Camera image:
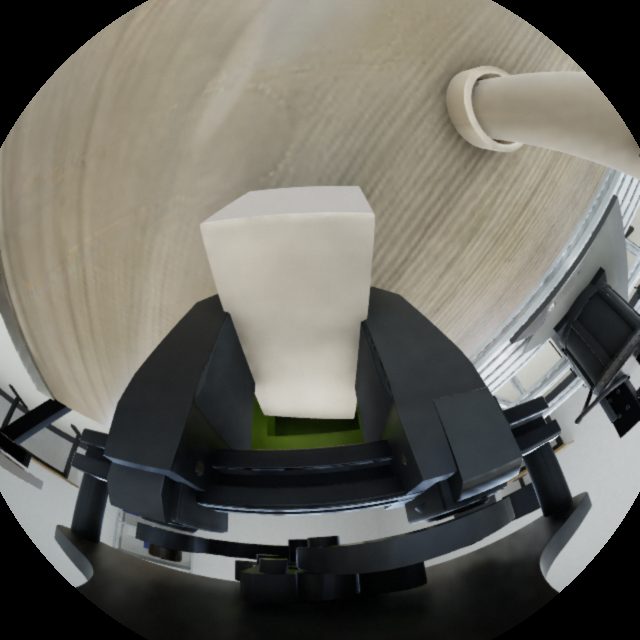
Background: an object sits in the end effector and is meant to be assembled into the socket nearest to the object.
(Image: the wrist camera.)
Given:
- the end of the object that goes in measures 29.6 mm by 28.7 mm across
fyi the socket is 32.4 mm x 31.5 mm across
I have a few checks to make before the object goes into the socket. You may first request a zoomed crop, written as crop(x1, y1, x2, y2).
crop(160, 160, 490, 490)
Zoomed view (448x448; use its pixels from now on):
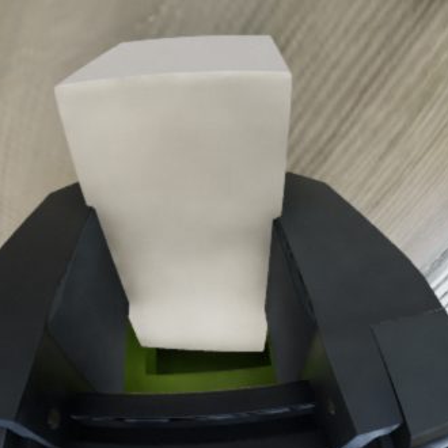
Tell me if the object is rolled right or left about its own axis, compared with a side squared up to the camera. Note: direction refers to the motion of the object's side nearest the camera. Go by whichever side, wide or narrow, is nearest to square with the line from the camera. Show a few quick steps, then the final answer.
Across its leading end, its midline runs from (151, 302) to (262, 306)
Square to the camera, that would run from (150, 310) to (261, 298)
So it's rolled about 10° left
=> left
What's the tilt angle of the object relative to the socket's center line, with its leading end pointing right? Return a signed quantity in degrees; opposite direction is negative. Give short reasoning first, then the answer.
Leading end at (206, 305)
50 mm back along its center line: (188, 125)
If it were straight, that would be at (190, 124)
The difference has a component of 2.7 px left
At about 5.92 px/mm, that's 2.7 / 5.92 = 0.5 mm
Its tail end leans asin(0.5 / 50) = 1° that way, so its leading end points right
=> 1
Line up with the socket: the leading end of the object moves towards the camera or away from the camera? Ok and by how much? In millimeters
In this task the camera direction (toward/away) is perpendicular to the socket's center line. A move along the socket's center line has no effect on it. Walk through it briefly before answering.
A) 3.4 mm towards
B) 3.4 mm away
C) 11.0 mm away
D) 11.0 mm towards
Leading end at (206, 305), socket at (209, 317)
Gap along the axis ≈ 0.9 mm
Pushed straight in, it lands at (206, 307)
Its miss has a component of 10.4 px away from the camera
Scale that way ≈ 3.08 px/mm
Offset = 10.4 / 3.08 = 3.4 mm
=> A
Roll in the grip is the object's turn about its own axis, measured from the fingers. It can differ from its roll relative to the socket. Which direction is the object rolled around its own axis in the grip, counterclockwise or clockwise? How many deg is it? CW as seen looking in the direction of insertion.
clockwise, 7°
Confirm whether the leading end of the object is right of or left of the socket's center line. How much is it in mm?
left, 0.6 mm
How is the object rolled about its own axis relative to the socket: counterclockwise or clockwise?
clockwise
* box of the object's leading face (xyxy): [141, 264, 263, 354]
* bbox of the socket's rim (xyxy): [144, 267, 282, 375]
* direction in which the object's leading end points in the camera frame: [0.04, 0.77, 0.63]
